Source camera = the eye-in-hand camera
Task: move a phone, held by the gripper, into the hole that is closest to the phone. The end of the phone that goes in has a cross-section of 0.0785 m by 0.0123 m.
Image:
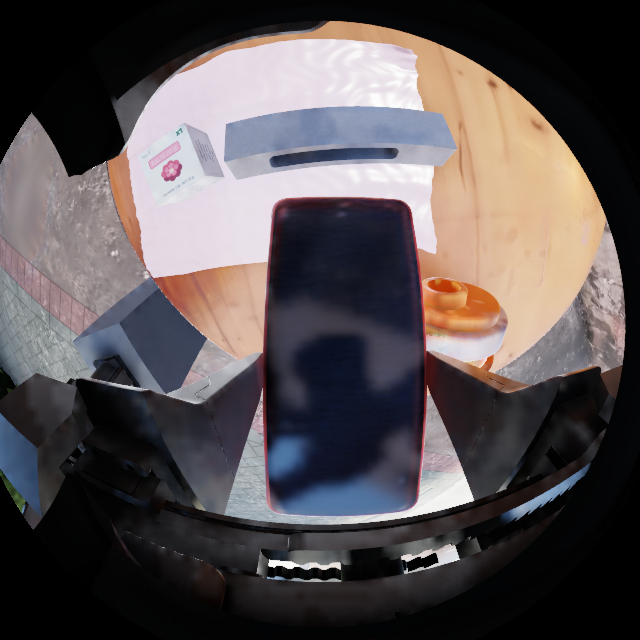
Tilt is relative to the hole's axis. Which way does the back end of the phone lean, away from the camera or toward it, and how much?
Toward the camera, 13.9 degrees.
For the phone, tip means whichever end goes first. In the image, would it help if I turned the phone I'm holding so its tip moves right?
No
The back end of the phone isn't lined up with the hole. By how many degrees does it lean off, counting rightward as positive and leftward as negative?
-5.1°
